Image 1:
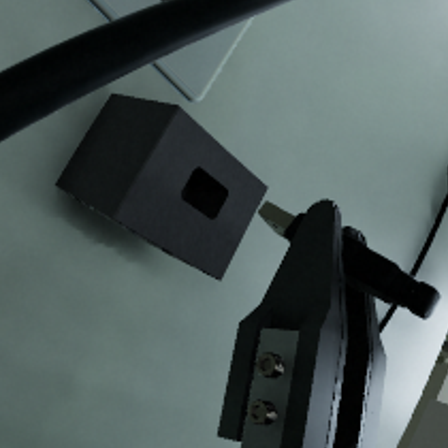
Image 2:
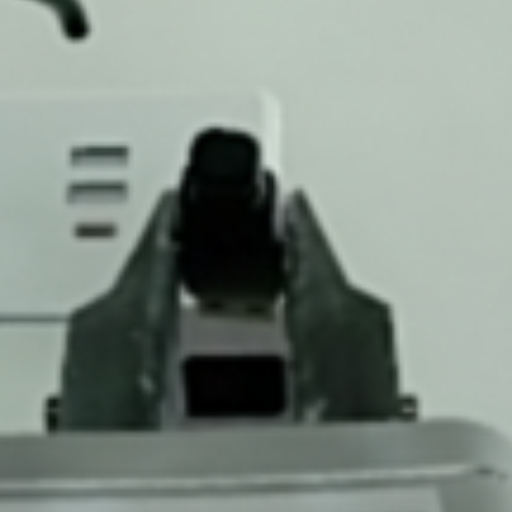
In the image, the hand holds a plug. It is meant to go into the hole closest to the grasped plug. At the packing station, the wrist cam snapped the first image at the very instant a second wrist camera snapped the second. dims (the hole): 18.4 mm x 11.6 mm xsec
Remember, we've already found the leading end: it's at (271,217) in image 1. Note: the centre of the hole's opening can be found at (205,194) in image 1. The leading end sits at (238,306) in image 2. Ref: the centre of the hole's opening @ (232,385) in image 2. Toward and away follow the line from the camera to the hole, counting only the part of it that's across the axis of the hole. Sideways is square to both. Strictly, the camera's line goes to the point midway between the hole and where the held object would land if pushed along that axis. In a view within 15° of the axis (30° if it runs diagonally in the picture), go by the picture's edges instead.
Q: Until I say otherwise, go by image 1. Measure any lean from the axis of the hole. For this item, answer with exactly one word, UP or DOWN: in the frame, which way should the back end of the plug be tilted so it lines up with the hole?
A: UP
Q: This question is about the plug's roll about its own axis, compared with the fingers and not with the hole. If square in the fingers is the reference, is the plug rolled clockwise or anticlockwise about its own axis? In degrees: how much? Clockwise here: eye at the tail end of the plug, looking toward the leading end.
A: Clockwise, 8 deg
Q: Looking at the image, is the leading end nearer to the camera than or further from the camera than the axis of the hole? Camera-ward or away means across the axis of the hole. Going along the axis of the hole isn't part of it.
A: Further
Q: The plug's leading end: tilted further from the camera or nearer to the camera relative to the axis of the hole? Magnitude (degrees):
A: Further, 2 deg
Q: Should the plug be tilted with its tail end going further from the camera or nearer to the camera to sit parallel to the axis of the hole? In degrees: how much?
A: Further, 2 deg
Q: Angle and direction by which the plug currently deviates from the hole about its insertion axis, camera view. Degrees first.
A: 7° clockwise
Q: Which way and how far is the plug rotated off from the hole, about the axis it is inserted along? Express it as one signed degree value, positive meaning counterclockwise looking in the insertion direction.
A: -7°
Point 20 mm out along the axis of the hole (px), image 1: (250,209)
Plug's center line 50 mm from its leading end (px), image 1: (418,297)
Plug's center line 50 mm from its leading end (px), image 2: (225,166)
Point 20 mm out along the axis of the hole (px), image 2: (228,329)
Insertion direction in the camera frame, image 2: [0.06, 0.63, 0.77]
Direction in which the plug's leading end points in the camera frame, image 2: [0.06, 0.49, 0.87]
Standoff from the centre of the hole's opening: 26.7 mm
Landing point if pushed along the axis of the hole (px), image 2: (242,384)
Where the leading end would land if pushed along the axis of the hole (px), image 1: (209,195)
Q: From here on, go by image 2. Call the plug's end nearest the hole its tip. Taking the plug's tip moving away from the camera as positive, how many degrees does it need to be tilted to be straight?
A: -9°
